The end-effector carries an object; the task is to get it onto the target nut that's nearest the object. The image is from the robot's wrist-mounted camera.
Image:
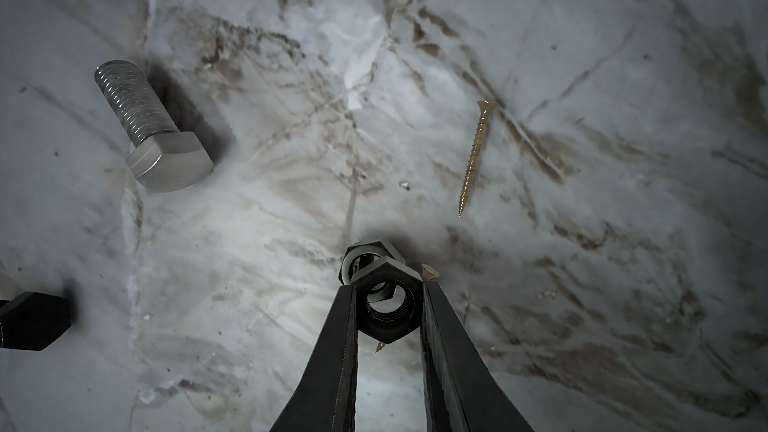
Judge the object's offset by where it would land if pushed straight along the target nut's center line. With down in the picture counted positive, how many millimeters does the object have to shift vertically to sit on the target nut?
-3.1 mm

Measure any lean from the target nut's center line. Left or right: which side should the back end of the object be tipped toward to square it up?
Left

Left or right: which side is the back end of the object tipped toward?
Right

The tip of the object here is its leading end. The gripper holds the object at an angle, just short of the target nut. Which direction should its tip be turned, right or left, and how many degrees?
Right, 10.2 degrees

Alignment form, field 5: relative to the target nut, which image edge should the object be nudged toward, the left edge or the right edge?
Left edge
